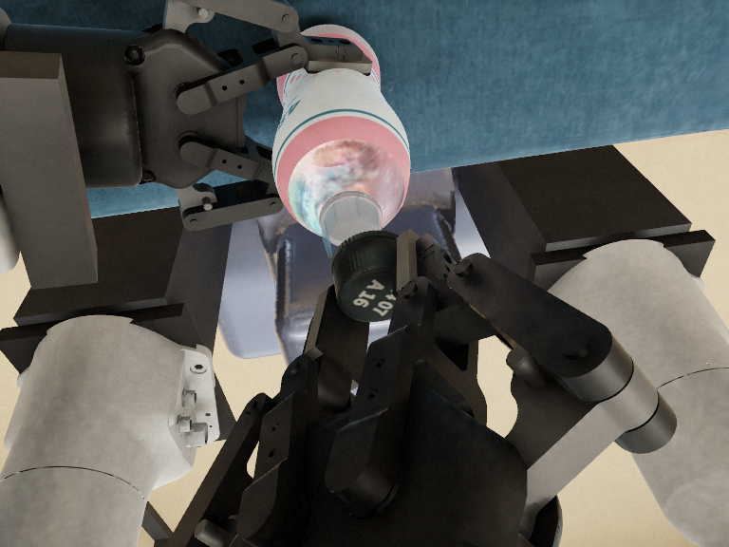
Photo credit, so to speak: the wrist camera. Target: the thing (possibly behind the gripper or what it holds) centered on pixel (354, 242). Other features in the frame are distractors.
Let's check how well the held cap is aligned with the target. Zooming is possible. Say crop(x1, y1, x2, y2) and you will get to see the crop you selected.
crop(280, 170, 430, 320)
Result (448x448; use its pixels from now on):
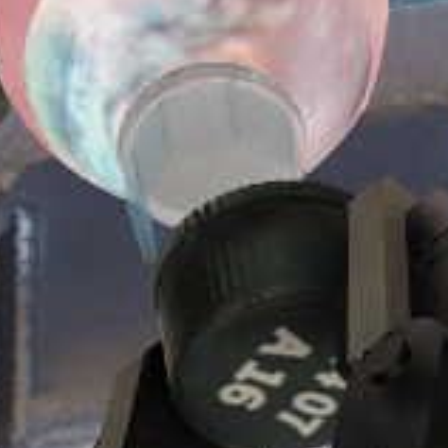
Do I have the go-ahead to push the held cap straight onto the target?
Not yet. Swing the held cap's rear end 6° towards the camera, pivoting on its leading end. Shift the held cap 5.2 mm left. Then guide it straight on.
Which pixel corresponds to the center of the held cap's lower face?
(272, 270)
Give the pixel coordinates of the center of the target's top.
(222, 215)
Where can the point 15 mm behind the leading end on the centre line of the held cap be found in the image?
(292, 357)
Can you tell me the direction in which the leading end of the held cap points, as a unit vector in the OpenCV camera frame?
[-0.15, -0.72, 0.68]
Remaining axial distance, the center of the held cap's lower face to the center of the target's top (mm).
13.8 mm
